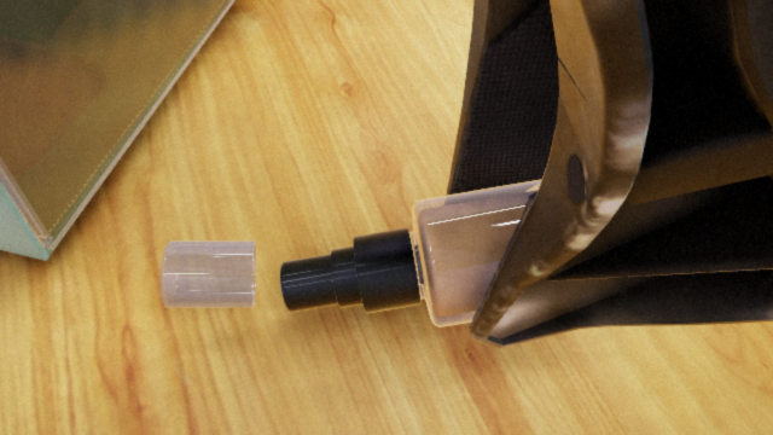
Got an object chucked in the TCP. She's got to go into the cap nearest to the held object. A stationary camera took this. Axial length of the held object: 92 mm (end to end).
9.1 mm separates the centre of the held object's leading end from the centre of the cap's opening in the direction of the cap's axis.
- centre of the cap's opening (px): (254, 274)
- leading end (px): (286, 287)
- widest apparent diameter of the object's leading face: 51 px
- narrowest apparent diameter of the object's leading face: 11 px
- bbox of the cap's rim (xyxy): [252, 243, 256, 304]
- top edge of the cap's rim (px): (255, 243)
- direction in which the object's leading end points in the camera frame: [-0.99, 0.17, 0.00]
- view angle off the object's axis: 78°
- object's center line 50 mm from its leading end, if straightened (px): (451, 286)
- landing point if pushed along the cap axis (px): (253, 287)
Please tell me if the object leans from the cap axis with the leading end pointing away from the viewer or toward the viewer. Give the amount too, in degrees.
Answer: away, 13°
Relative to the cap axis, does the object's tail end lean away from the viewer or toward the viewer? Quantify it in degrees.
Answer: toward, 13°
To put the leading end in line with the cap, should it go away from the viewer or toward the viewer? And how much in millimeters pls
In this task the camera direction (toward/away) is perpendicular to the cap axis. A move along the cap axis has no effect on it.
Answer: Can't tell exactly from this view: somewhere between 11.0 mm toward and 16.0 mm away. I'd look again from closer, or from another side.
